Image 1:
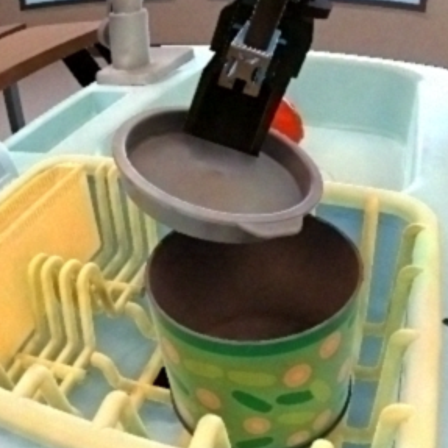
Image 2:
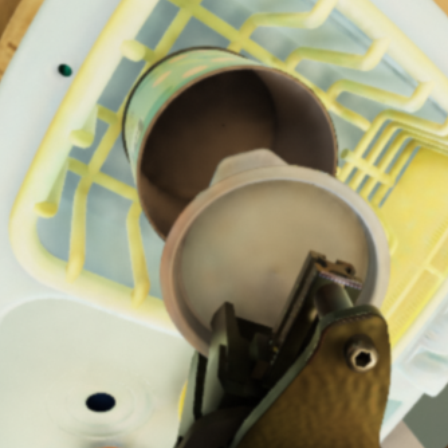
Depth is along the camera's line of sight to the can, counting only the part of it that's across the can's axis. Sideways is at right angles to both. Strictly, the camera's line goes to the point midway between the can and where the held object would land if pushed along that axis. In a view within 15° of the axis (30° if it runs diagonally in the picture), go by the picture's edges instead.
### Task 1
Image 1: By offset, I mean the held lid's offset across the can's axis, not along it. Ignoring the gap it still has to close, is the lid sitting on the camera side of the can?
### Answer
No
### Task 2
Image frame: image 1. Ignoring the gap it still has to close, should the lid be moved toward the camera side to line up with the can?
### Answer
Yes
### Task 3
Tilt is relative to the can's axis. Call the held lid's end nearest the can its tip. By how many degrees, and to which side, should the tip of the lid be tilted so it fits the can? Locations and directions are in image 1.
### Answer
17° to the right
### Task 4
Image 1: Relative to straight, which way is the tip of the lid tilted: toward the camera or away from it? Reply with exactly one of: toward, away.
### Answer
away
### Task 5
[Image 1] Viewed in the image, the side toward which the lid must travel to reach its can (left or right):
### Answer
Right
